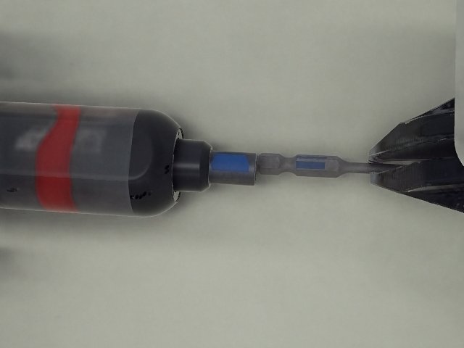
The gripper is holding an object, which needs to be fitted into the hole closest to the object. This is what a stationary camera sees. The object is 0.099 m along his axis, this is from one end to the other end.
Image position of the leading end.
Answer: (258, 163)
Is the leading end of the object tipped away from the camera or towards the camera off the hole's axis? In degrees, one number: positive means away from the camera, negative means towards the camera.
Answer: 4
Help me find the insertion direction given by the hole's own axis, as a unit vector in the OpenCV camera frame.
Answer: [-1.00, -0.06, 0.07]
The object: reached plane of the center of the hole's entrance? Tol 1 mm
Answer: Yes
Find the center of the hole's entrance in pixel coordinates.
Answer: (256, 169)
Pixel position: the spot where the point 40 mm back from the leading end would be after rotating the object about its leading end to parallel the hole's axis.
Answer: (382, 170)
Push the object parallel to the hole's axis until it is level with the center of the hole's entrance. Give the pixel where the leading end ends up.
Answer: (257, 163)
